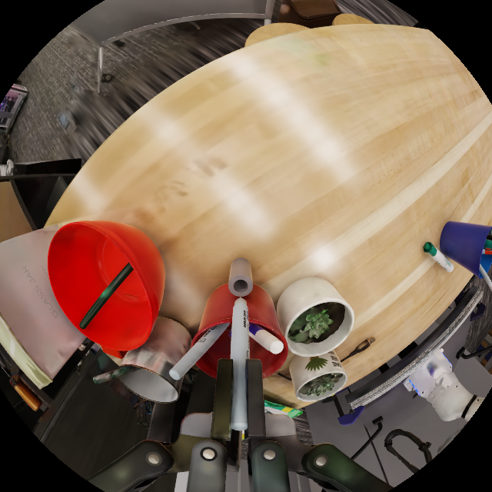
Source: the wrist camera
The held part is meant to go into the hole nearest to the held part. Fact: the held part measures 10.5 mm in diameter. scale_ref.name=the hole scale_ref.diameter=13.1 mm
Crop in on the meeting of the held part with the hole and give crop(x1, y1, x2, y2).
crop(180, 250, 280, 350)
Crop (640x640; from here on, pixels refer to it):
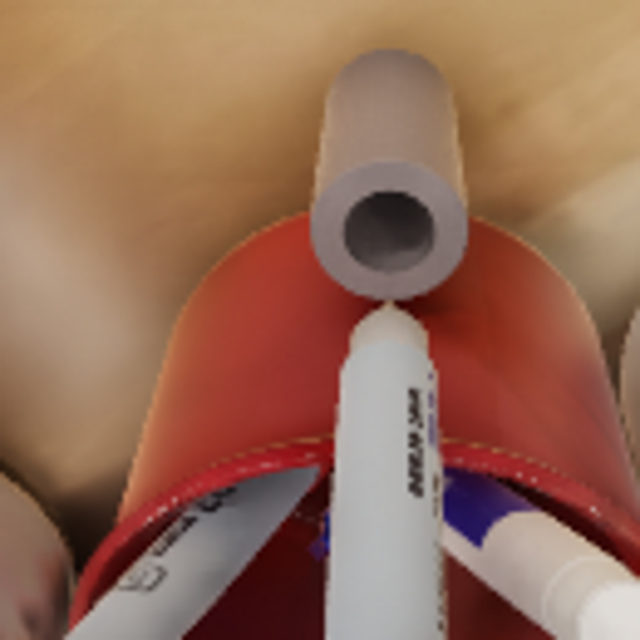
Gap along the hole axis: 26.6 mm
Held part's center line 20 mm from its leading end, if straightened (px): [389, 400]
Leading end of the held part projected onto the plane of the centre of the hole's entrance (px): [390, 206]

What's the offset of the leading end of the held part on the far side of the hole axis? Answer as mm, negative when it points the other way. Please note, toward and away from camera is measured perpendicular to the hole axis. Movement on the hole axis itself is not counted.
-4.1

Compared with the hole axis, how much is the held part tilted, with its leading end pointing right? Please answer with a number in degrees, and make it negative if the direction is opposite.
0

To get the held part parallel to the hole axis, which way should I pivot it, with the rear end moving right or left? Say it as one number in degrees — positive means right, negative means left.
0
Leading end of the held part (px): [389, 304]
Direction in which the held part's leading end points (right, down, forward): [-0.02, -0.31, 0.95]
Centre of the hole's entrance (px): [389, 232]

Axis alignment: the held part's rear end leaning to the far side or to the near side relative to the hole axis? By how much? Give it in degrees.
2° to the far side

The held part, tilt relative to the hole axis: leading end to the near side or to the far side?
Near side
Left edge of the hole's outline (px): [342, 232]
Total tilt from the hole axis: 2°
